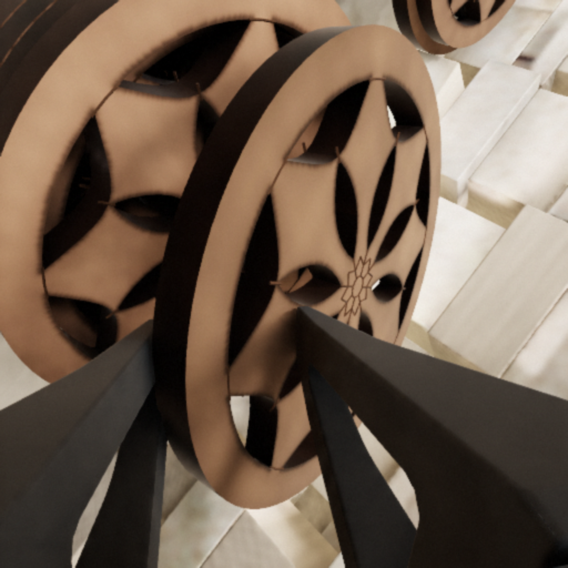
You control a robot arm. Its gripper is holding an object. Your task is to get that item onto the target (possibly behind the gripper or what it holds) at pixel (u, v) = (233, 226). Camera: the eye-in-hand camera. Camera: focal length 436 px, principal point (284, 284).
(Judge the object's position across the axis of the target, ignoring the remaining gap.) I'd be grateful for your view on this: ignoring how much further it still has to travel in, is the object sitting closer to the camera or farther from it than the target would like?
farther
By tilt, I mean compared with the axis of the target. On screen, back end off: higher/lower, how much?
Higher, 15.8°
